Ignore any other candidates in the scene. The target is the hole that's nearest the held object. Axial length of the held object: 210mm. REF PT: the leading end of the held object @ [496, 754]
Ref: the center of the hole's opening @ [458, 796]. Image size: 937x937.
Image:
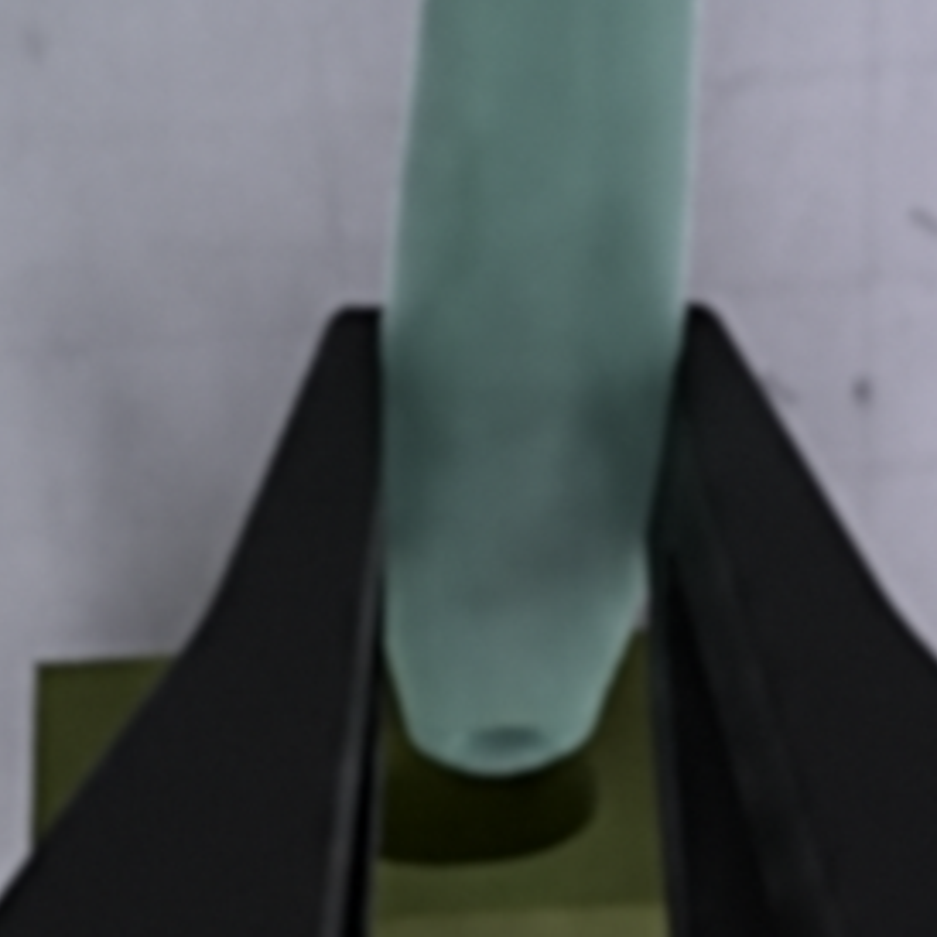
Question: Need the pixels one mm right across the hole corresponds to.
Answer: 12.3
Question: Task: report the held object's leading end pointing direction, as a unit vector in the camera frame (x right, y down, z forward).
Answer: [0.04, 0.48, 0.88]
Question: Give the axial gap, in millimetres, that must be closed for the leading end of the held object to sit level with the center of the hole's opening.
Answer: 4 mm
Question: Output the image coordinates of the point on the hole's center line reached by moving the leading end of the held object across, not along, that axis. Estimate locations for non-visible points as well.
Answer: [458, 777]
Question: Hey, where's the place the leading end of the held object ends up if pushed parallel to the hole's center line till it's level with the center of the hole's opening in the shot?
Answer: [495, 774]
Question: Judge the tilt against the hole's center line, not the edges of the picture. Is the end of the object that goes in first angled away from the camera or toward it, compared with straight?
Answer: away
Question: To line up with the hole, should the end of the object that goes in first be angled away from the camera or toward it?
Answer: toward
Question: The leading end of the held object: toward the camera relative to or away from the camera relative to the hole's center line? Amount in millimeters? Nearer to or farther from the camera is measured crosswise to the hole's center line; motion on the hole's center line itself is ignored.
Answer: Away, 2 mm
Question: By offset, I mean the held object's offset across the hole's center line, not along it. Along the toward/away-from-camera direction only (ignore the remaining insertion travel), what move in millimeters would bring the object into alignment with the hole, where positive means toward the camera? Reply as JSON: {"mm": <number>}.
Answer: {"mm": 2}
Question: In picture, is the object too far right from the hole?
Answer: Yes
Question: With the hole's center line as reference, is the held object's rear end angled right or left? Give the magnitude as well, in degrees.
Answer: 0°
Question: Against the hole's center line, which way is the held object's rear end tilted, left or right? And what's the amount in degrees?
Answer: 0°
